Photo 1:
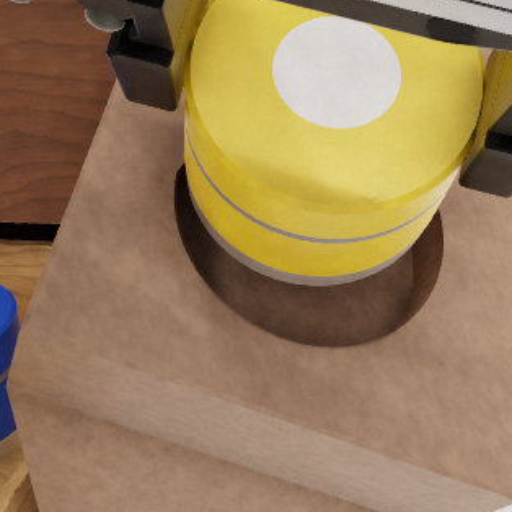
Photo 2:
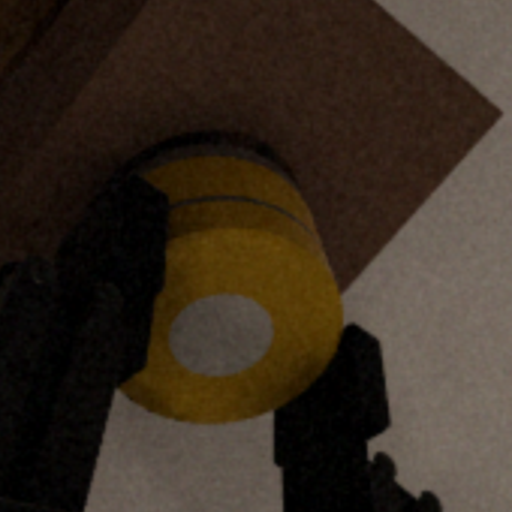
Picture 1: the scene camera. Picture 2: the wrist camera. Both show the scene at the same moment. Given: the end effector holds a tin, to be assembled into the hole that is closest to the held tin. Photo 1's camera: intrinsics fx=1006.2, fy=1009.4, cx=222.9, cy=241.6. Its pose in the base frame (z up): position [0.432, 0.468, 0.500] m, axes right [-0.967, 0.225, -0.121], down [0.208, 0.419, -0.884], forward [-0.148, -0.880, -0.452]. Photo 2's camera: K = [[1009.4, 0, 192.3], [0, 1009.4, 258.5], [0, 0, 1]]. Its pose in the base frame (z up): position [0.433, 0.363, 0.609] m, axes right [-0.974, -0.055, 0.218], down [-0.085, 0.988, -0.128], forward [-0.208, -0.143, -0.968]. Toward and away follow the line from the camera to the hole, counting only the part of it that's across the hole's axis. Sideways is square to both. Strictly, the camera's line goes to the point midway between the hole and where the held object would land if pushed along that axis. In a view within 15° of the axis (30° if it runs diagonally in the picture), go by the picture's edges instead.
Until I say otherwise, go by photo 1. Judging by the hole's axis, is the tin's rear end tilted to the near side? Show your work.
Leading end at (312, 167)
20 mm back along its center line: (329, 99)
If it were straight, that would be at (363, 91)
The difference has a component of 22.8 px to the near side
At about 5.87 px/mm, that's 22.8 / 5.87 = 3.9 mm
Its rear end leans asin(3.9 / 20) = 11° that way, so its leading end points to the far side
=> Yes

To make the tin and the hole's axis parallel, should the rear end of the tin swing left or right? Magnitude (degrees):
9° right

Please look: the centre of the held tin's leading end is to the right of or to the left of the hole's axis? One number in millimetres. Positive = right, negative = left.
-4.1

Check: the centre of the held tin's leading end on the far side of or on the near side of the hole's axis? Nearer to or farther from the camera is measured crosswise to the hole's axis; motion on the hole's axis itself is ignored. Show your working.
Photo 1: leading end at (312, 167), hole at (312, 212)
Photo 2: leading end at (202, 239), hole at (192, 238)
Let g be the gap along the axis, d the offset away from photo 1's camera, and s the offset to the right in photo 1
s ≈ -4.1 mm
In photo 1 it looks 5.3 mm out along the axis: 0.57 g + 0.82 d + 0.02 s = 5.3
In photo 2 it looks 1.1 mm out along the axis: 0.64 g - 0.07 d + 0.77 s = 1.1
Solving: g = 6.8 mm, d = 1.8 mm
=> Far side
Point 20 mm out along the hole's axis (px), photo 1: (362, 145)
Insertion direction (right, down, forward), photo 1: [-0.26, 0.43, 0.86]
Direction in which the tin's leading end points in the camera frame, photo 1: [-0.03, 0.37, 0.93]
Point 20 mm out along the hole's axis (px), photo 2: (232, 302)
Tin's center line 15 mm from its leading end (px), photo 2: (212, 289)
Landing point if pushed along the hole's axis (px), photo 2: (189, 218)
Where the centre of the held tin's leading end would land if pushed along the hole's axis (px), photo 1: (297, 189)

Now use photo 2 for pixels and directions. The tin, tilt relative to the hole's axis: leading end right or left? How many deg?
12° right

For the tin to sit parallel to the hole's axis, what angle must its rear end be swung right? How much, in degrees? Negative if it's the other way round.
+12
